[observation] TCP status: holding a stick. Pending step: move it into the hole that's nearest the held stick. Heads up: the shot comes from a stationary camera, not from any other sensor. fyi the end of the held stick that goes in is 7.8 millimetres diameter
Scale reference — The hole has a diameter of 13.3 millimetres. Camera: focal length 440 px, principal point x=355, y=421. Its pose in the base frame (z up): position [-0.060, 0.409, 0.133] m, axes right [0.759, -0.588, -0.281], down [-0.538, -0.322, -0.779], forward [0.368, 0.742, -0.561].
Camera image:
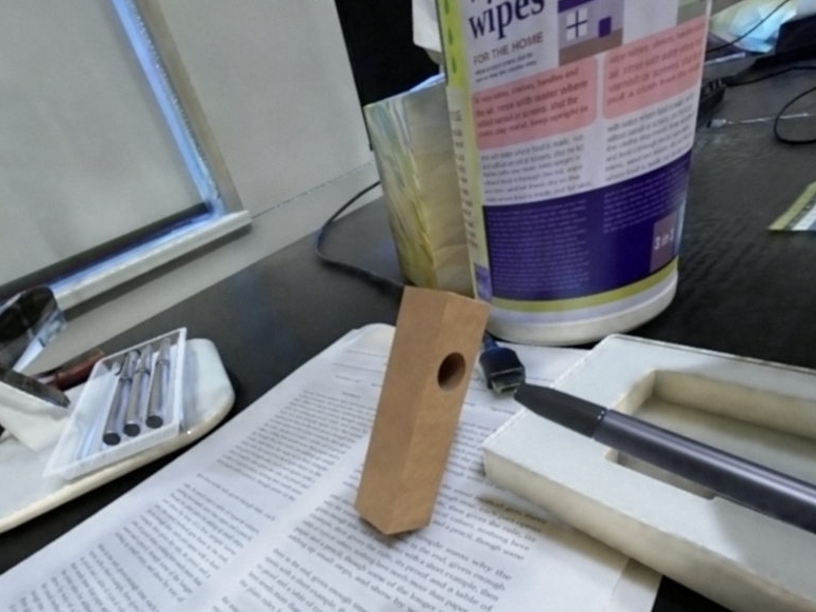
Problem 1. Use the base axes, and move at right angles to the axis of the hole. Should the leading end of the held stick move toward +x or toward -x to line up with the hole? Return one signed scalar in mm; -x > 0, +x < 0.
-7.0
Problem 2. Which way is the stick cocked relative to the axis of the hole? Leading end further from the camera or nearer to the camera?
nearer
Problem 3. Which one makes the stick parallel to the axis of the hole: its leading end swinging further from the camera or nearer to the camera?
further
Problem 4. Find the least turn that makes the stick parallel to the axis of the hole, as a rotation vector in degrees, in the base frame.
[-12, 0, -7]
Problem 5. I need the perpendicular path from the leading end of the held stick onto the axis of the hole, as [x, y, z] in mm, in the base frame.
[7.0, 0.0, -7.1]
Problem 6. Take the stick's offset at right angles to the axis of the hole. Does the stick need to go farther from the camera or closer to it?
Farther from the camera, by 10.0 mm.
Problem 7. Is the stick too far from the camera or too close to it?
Too close to the camera, by 10.0 mm.
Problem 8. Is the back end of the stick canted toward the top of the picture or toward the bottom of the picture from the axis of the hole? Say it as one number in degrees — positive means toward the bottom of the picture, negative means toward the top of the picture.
+4
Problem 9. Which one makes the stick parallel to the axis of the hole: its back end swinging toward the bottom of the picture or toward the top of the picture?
up
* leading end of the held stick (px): x=515, y=390
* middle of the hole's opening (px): x=451, y=372
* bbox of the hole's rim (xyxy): [437, 351, 465, 392]
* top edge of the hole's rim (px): x=458, y=352
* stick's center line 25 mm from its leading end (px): x=616, y=430
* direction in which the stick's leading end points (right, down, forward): [-0.72, -0.41, 0.56]
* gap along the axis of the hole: 29.8 mm
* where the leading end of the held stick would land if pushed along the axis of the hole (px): x=432, y=364
